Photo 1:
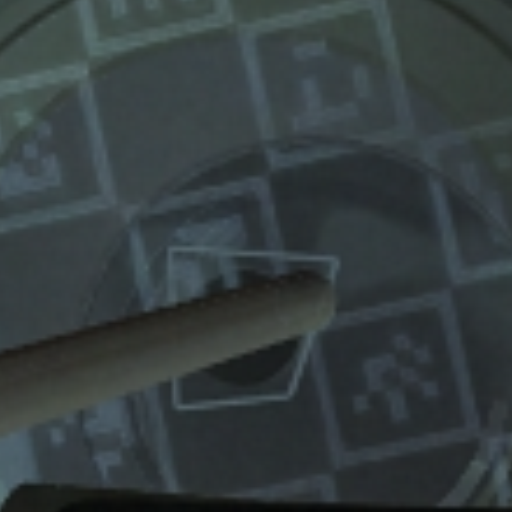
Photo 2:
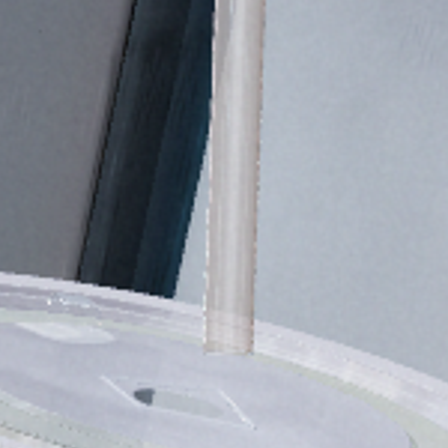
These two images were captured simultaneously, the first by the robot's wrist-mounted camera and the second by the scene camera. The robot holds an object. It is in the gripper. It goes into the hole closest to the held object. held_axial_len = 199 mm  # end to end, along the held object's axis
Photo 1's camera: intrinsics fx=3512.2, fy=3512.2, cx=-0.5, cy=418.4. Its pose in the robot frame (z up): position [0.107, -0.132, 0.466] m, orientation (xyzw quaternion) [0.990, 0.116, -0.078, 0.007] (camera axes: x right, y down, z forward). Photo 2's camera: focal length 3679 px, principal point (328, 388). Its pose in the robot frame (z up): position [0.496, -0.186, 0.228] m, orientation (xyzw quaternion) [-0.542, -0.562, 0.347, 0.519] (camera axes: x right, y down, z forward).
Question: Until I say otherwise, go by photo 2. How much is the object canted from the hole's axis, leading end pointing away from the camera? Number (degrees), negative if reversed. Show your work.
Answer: If it were straight, the object would be seen about 77° from end-on
It's seen about 85° from end-on
Its back end leans 85 - 77 = 8° away from the camera, so its leading end points toward the camera
So: -8
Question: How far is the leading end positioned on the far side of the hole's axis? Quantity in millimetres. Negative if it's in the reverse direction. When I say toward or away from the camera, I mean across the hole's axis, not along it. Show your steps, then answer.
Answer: Leading end at (227, 354), hole at (191, 399)
Gap along the axis ≈ 7.6 mm
Pushed straight in, it lands at (214, 416)
Its miss has a component of 11.3 px toward the camera
Scale that way ≈ 1.97 px/mm
Offset = 11.3 / 1.97 = 5.7 mm
So: -5.7
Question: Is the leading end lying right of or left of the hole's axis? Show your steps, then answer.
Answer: Leading end at (227, 354), hole at (191, 399)
Gap along the axis ≈ 7.6 mm
Pushed straight in, it lands at (214, 416)
Its miss has a component of 26.5 px right
Scale that way ≈ 8.49 px/mm
Offset = 26.5 / 8.49 = 3.1 mm
So: right
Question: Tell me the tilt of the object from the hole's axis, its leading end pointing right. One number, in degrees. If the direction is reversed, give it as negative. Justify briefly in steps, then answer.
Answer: Leading end at (227, 354)
30 mm back along its center line: (236, 96)
If it were straight, that would be at (280, 104)
The difference has a component of 44.2 px left
At about 8.68 px/mm, that's 44.2 / 8.68 = 5.1 mm
Its back end leans asin(5.1 / 30) = 10° that way, so its leading end points right
So: 10
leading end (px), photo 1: (305, 300)
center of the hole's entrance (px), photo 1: (243, 311)
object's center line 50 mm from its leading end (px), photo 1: (152, 347)
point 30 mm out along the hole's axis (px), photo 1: (213, 300)
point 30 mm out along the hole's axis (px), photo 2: (242, 154)
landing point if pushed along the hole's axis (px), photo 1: (311, 303)
